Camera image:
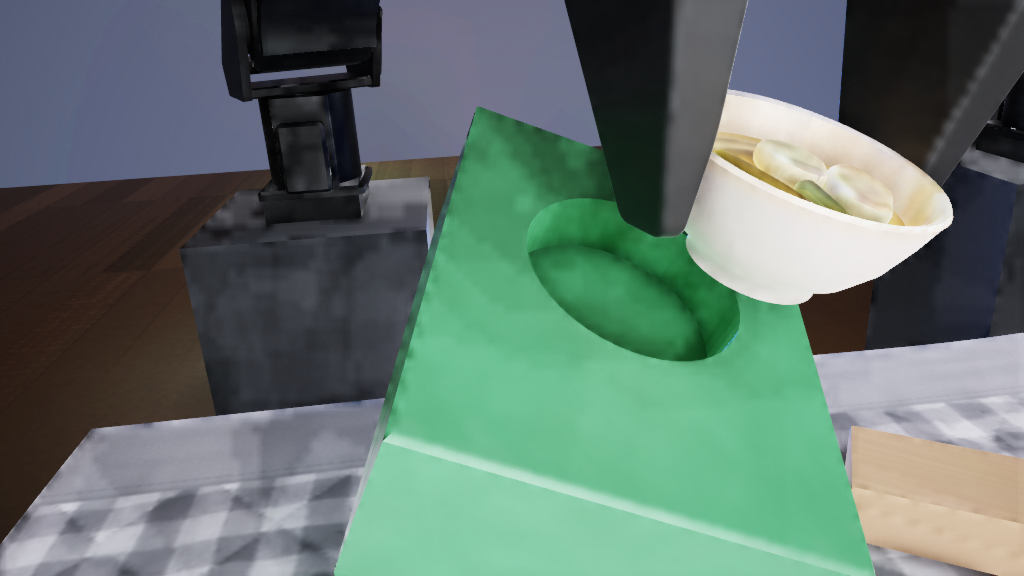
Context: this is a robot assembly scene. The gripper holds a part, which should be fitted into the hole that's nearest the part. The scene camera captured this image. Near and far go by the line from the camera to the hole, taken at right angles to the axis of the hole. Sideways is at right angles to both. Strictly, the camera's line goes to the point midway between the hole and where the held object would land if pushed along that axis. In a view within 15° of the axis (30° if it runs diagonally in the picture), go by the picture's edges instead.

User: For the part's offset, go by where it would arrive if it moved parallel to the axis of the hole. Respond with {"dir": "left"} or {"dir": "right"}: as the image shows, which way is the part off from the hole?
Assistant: {"dir": "right"}
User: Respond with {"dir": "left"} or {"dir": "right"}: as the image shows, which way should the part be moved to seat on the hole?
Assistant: {"dir": "left"}
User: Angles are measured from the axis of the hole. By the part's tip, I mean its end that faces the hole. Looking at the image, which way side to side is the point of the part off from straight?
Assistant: Right
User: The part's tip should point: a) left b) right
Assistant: a
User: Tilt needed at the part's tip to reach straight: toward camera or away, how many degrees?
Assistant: Away, 5°
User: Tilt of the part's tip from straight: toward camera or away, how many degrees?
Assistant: Toward, 5°
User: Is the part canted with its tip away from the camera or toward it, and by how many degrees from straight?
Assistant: Tip toward the camera, 5°
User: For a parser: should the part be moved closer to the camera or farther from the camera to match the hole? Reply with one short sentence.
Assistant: It should be moved farther from the camera.
